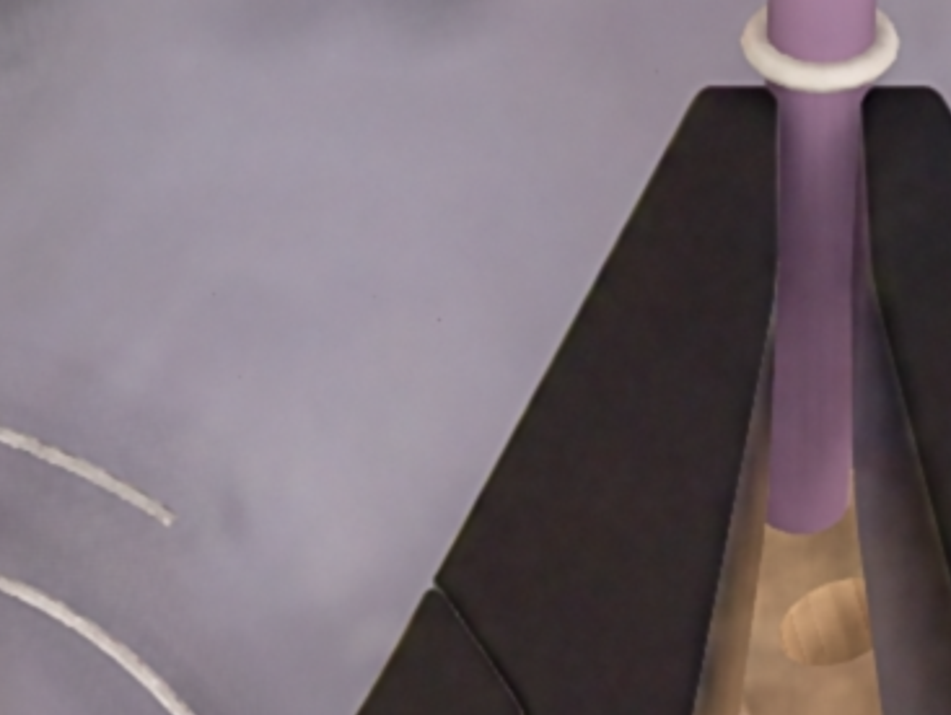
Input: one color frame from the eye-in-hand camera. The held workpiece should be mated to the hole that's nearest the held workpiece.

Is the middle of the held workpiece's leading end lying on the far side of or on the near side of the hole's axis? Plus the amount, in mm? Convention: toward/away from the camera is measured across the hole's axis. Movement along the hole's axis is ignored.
near side, 0.2 mm
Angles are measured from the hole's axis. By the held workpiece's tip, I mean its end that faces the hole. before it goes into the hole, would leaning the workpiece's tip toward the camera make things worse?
no
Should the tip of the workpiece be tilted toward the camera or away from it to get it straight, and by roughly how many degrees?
Toward the camera, 12°
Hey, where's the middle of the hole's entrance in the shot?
(838, 621)
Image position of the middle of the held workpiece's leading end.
(800, 508)
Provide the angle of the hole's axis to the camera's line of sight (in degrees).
52°
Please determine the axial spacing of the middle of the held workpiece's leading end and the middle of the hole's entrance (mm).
8.4 mm
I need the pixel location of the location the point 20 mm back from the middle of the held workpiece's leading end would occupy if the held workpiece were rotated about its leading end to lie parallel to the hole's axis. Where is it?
(709, 209)
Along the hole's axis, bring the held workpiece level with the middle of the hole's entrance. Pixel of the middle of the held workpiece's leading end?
(836, 624)
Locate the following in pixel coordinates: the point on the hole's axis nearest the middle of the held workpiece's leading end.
(803, 505)
